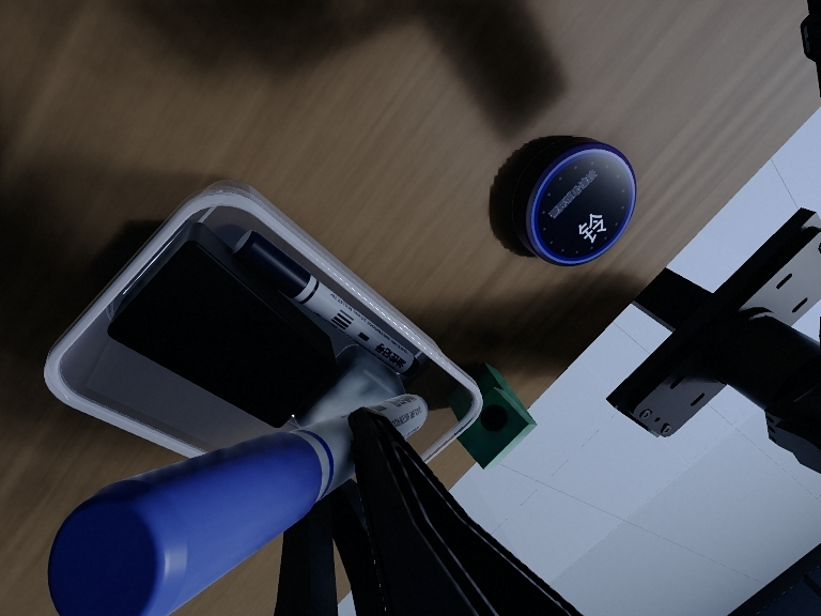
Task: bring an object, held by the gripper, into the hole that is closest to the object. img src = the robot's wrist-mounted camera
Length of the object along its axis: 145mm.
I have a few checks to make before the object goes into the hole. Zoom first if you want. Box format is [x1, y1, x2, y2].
[350, 310, 530, 490]
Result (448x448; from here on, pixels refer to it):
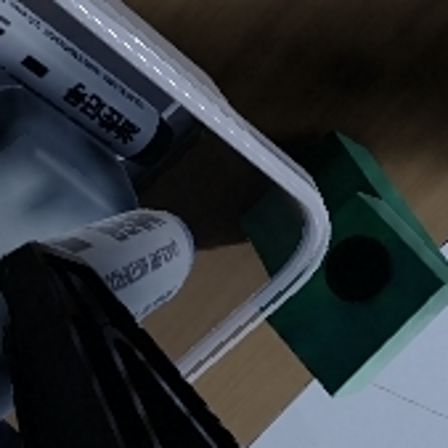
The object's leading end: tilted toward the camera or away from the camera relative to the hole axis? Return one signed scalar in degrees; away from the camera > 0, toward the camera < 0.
11
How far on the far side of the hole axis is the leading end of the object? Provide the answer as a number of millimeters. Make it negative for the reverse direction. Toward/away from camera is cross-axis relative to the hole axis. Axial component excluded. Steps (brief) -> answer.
Leading end at (153, 253), hole at (356, 268)
Gap along the axis ≈ 117.9 mm
Pushed straight in, it lands at (345, 274)
Its miss has a component of 11.5 px away from the camera
Scale that way ≈ 3.81 px/mm
Offset = 11.5 / 3.81 = 3.0 mm
Final answer: 3.0
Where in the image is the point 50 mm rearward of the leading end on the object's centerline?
(53, 305)
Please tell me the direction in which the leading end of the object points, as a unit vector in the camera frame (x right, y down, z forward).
[0.25, 0.08, 0.96]
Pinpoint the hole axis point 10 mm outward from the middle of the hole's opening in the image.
(346, 267)
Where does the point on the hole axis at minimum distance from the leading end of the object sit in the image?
(170, 245)
